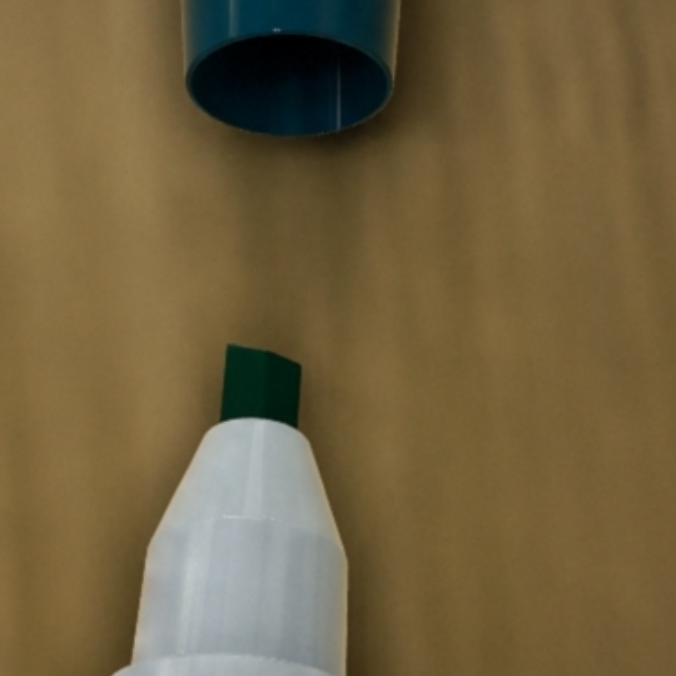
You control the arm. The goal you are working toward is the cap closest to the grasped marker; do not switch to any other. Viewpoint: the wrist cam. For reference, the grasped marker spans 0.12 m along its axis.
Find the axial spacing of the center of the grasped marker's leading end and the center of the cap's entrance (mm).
18.0 mm
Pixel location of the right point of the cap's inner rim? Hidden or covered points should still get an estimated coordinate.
[387, 88]
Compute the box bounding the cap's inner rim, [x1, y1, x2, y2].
[192, 34, 387, 134]
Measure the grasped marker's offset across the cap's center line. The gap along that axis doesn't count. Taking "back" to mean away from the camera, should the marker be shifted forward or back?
forward
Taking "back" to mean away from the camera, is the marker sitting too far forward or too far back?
too far back
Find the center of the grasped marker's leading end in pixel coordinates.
[257, 341]
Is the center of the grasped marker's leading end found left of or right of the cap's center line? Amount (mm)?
Left, 1.8 mm
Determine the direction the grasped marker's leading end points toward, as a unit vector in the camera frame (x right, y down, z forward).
[0.07, -0.88, 0.47]
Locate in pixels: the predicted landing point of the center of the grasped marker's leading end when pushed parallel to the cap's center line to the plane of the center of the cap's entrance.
[262, 93]
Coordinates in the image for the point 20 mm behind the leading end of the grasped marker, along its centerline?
[232, 634]
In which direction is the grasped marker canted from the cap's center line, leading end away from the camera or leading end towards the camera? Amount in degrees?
Away, 6°
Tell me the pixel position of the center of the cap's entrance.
[289, 86]
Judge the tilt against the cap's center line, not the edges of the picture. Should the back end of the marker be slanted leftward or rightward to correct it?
It should be slanted rightward.
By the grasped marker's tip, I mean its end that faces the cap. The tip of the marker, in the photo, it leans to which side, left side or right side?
right
